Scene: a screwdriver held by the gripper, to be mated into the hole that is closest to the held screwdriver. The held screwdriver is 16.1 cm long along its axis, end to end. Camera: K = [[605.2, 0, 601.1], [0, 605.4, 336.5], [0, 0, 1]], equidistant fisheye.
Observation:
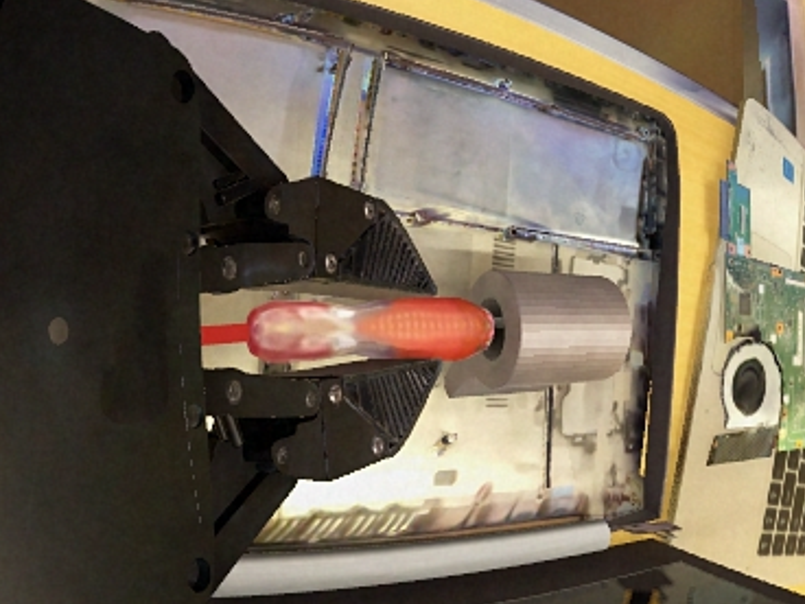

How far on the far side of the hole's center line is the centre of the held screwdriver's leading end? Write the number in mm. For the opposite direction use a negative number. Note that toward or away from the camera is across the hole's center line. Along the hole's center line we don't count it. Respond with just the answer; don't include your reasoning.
-8.0
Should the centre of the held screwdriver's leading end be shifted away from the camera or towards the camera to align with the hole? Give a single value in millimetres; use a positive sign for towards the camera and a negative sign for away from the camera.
-8.0
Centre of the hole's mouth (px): (489, 329)
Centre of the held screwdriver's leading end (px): (487, 327)
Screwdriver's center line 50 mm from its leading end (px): (360, 330)
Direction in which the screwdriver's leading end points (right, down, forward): [0.77, -0.03, 0.64]
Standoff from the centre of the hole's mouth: 5.5 mm
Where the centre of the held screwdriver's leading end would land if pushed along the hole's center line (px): (500, 327)
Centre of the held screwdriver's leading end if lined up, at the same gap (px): (477, 329)
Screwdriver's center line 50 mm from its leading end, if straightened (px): (360, 328)
